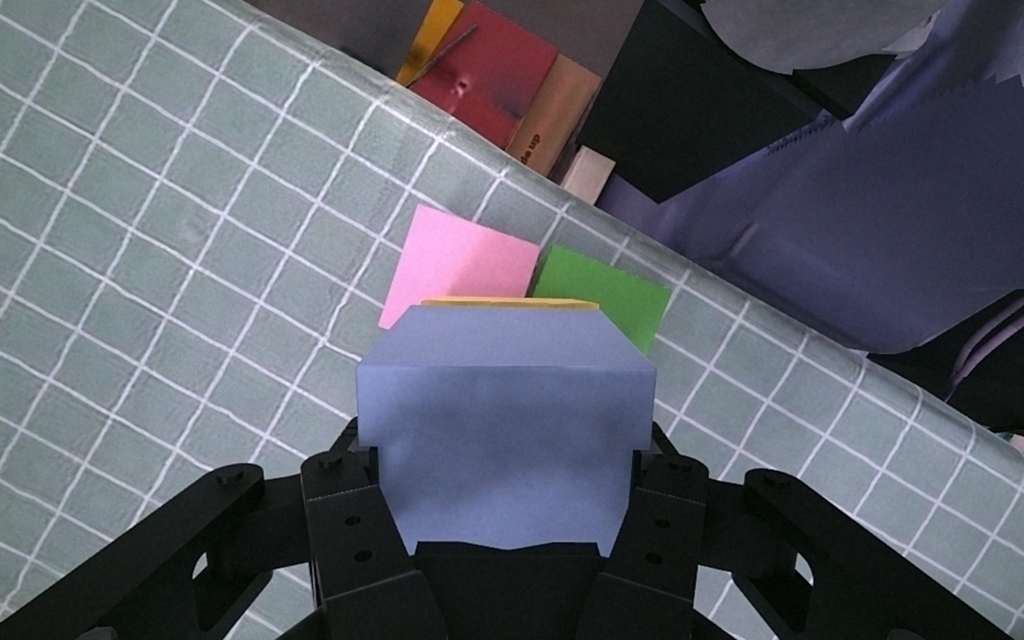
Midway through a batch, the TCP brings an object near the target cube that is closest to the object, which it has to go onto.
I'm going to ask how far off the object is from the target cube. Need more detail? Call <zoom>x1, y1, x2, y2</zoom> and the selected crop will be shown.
<zoom>330, 180, 680, 530</zoom>
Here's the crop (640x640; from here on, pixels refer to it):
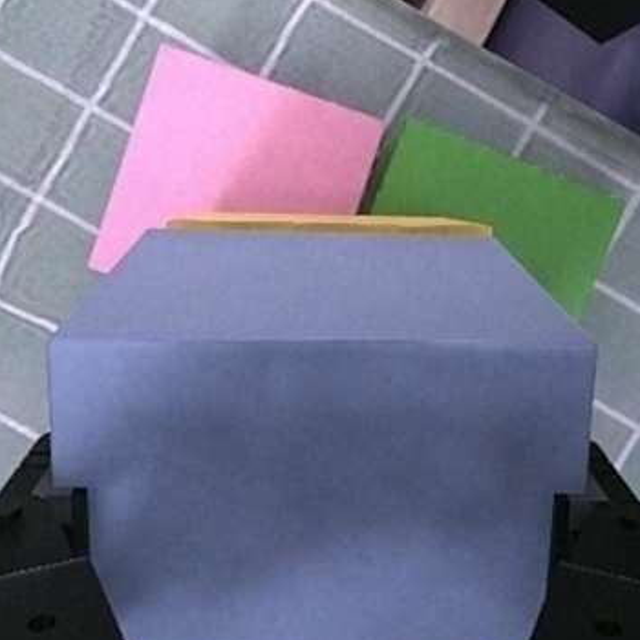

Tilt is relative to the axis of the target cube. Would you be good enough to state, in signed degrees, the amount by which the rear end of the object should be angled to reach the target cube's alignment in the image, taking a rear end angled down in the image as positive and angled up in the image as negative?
-10°

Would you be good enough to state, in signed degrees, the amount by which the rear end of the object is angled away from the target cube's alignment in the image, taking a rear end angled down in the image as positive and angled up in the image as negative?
+10°

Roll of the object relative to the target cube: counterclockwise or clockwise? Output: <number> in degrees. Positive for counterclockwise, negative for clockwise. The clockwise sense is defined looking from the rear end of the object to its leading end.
0

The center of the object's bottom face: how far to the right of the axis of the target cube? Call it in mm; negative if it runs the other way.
-2

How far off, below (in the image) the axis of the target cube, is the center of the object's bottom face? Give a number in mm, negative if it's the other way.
0

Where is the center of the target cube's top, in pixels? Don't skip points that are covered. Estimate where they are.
[326, 385]

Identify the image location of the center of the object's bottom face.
[318, 394]

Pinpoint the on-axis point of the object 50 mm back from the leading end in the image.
[318, 516]

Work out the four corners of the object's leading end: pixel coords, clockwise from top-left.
[146, 226], [497, 234], [476, 547], [153, 543]

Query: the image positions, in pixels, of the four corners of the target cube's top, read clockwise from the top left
[163, 219], [492, 224], [484, 546], [162, 544]

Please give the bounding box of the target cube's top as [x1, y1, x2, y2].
[162, 219, 492, 546]

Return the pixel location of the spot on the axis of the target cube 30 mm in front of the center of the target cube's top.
[328, 418]

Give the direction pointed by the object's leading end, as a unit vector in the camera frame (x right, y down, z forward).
[-0.02, -0.23, 0.97]

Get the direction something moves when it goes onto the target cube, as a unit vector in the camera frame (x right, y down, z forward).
[-0.02, -0.06, 1.00]

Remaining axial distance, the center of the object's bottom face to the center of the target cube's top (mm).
Can't tell exactly from nearly end-on: probably 0 to 13 mm. A side view would help.

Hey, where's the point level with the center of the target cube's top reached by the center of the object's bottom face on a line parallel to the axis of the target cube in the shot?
[318, 386]

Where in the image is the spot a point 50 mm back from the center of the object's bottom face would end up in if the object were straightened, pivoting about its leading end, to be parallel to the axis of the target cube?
[320, 465]
